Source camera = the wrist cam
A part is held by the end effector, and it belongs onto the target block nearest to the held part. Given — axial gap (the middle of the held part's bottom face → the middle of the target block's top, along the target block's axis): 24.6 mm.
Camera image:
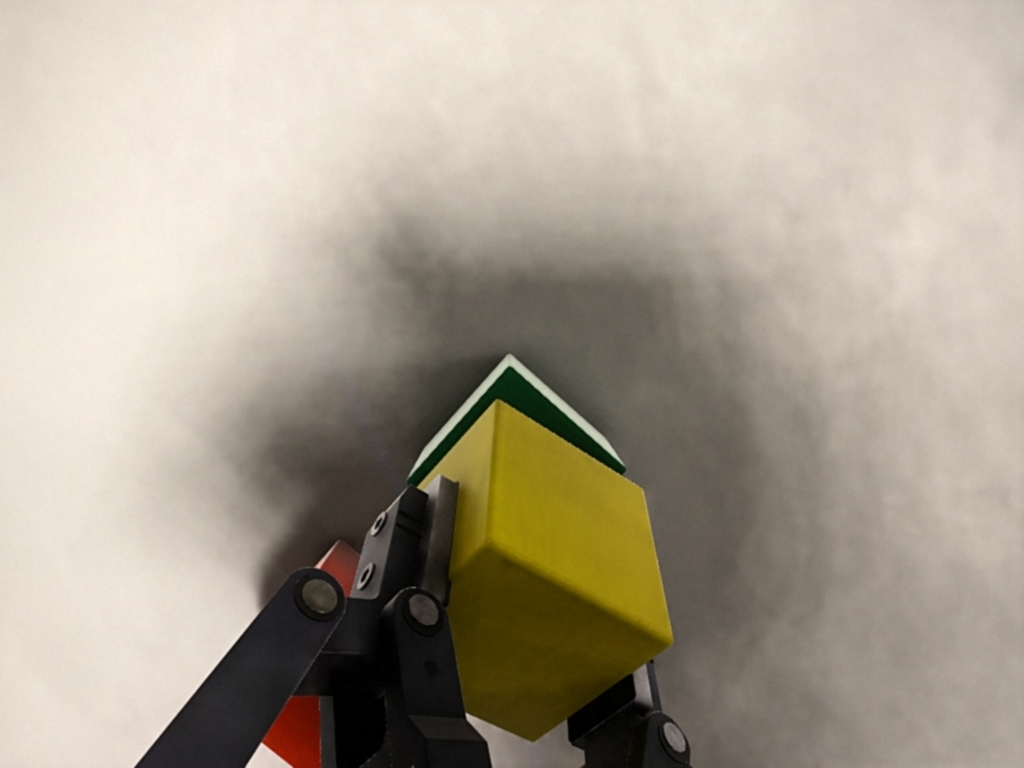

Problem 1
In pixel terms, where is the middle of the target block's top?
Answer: x=516, y=476
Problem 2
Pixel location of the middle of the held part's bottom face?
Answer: x=516, y=500
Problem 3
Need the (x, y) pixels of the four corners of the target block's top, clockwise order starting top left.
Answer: x=509, y=363, x=629, y=469, x=522, y=584, x=403, y=483
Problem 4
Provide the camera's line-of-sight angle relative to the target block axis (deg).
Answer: 14°
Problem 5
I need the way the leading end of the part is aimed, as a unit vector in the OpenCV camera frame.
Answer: [0.02, -0.55, 0.84]
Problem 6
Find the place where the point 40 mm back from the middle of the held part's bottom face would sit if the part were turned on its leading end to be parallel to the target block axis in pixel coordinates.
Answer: x=519, y=552
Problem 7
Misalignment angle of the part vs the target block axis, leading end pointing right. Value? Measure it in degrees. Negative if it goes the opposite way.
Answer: +1
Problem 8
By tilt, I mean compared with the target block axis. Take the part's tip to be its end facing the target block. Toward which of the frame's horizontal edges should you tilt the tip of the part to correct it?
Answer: Toward the bottom edge
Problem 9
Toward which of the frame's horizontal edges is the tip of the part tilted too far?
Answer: Toward the top edge
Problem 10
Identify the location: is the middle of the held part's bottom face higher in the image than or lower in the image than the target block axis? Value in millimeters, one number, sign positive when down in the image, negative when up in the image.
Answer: 0
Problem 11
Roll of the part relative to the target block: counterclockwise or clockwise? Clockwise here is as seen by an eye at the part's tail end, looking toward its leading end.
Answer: Counterclockwise
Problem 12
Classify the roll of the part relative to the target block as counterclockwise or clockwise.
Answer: Counterclockwise
